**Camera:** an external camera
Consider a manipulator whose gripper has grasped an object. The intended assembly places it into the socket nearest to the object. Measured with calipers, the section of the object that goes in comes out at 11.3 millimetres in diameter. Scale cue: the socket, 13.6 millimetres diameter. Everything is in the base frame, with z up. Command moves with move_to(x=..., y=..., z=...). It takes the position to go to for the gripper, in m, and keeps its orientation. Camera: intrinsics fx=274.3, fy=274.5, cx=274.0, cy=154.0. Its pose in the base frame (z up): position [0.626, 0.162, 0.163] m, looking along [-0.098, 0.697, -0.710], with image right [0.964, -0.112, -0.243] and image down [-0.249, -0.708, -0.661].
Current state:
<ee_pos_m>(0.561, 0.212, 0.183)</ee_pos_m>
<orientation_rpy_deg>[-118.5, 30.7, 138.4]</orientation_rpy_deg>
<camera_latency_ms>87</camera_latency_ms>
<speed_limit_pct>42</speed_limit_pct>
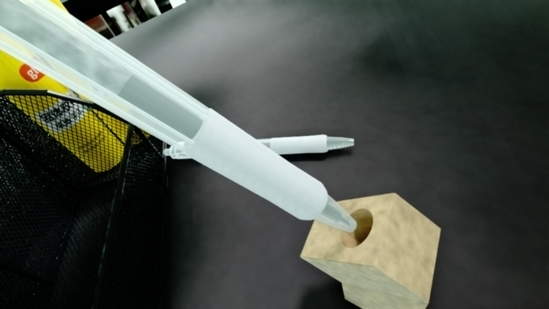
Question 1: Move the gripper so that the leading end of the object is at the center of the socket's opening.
move_to(x=0.562, y=0.212, z=0.181)
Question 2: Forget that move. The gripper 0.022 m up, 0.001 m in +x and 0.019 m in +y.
move_to(x=0.562, y=0.231, z=0.205)
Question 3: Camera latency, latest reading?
87 ms
